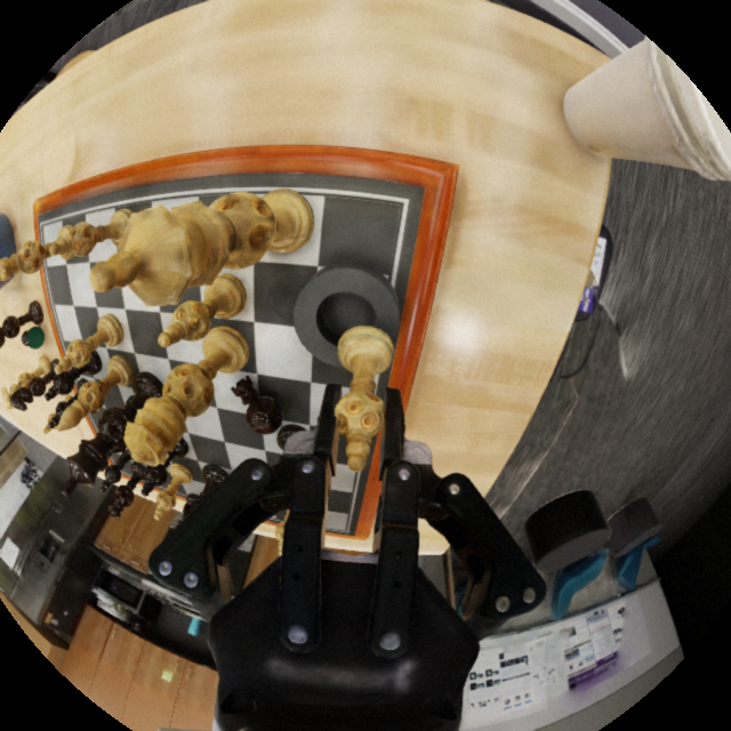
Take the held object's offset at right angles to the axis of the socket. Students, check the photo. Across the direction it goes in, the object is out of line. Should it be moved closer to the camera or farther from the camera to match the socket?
Closer
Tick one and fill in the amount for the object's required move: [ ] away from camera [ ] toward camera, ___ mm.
Toward camera, 7.6 mm
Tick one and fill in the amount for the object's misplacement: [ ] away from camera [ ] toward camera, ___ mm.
Away from camera, 7.6 mm
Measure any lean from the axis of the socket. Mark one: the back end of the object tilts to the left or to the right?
right
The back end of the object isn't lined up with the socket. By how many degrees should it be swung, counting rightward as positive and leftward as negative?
-3°
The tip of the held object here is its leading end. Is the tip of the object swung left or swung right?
It's swung left.
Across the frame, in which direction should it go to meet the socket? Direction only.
left
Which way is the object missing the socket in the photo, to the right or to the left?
It's missing it to the right.
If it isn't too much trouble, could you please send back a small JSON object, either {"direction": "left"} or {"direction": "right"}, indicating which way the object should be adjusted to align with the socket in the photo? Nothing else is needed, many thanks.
{"direction": "left"}
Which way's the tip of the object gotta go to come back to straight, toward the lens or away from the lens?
Away
